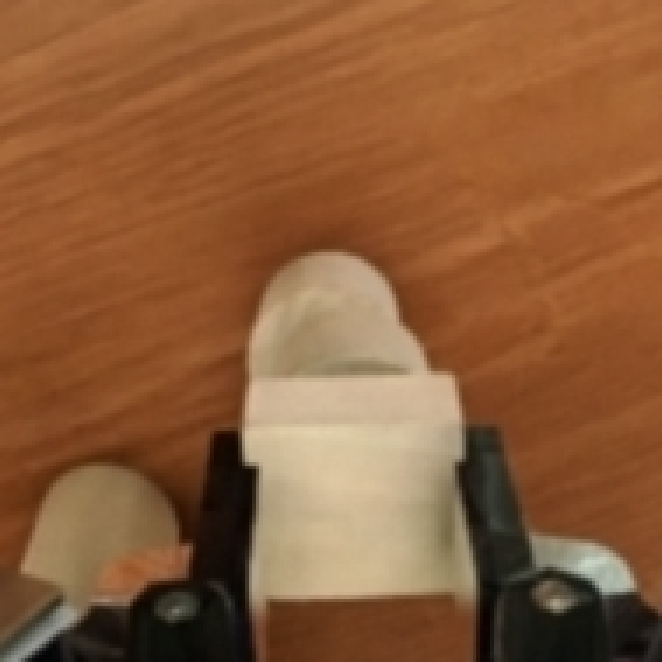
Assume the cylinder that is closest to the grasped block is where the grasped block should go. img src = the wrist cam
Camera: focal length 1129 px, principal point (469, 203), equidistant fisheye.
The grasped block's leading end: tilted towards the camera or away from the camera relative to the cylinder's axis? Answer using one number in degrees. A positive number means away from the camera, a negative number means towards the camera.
-9.3
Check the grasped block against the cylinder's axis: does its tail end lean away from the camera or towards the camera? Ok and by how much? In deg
Away, 9.3°
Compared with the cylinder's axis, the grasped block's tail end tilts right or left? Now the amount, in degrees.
Left, 0.5°
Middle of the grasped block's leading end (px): (355, 461)
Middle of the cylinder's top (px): (353, 443)
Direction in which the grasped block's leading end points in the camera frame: [-0.11, -0.31, 0.94]
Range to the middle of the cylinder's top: 17.6 cm
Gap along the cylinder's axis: 0.75 cm
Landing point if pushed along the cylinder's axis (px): (354, 443)
